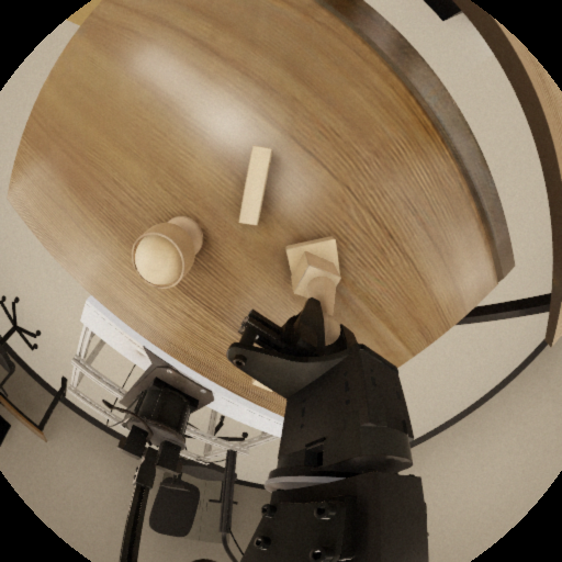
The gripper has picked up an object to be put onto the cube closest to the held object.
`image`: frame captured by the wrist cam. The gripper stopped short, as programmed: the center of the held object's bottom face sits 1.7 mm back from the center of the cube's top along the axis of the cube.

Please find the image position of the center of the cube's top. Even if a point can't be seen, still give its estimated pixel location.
[317, 285]
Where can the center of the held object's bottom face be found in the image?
[321, 289]
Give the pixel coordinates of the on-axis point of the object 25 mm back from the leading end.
[322, 306]
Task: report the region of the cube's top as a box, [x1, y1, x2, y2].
[292, 264, 342, 305]
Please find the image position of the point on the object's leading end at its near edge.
[317, 276]
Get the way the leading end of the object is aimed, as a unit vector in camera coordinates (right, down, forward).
[0.09, -0.50, 0.86]
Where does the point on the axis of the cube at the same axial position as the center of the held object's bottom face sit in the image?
[317, 286]
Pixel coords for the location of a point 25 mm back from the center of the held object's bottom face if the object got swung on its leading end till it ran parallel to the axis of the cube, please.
[326, 306]
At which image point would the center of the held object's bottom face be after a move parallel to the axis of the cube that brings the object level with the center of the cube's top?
[320, 287]
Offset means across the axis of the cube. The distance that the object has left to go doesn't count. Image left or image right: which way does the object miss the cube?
Image right
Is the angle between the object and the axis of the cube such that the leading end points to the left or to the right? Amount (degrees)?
Right, 6.2 degrees
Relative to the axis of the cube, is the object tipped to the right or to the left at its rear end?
Left
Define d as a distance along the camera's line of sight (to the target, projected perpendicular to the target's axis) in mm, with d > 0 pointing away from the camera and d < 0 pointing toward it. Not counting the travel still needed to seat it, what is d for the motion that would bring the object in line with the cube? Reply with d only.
-2.8
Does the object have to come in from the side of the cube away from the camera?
Yes
